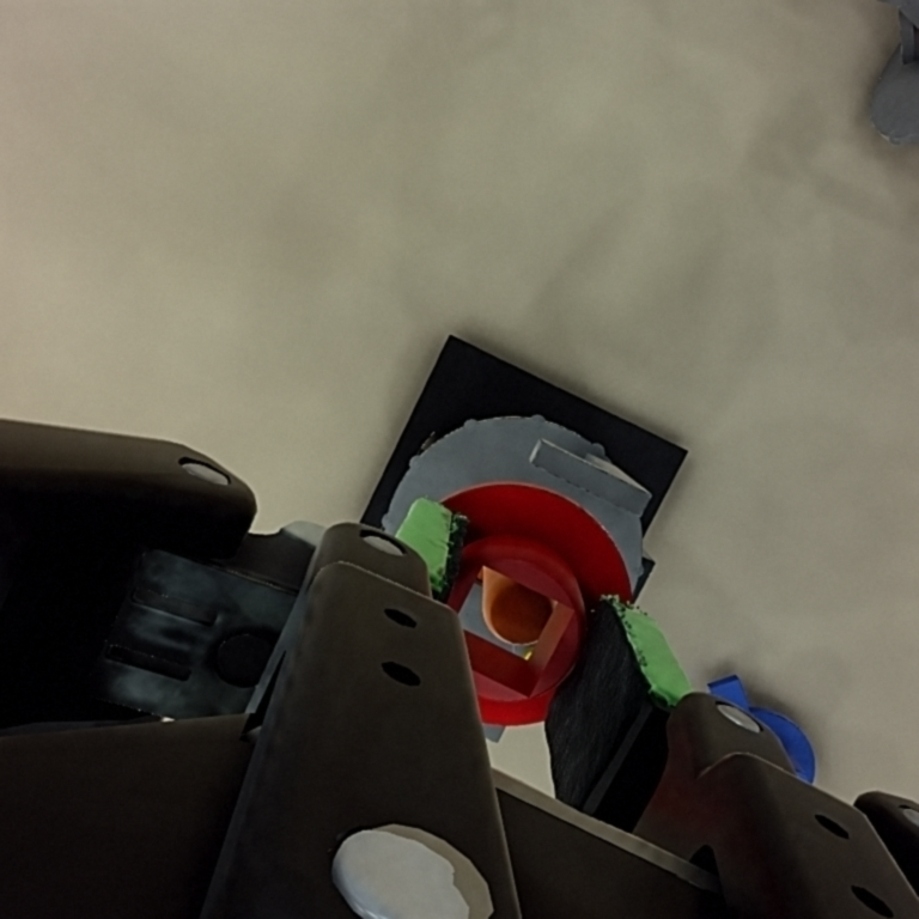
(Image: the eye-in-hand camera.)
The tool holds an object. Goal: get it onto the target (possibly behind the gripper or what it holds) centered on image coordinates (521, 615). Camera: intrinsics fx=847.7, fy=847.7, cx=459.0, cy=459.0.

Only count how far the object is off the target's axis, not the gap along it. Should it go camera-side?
No.

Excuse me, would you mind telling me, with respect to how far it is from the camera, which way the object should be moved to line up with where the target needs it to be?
Farther from the camera

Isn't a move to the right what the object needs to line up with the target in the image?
Yes

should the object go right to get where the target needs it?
yes

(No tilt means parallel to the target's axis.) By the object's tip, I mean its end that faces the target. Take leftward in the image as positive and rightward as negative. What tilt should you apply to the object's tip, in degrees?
1.7°
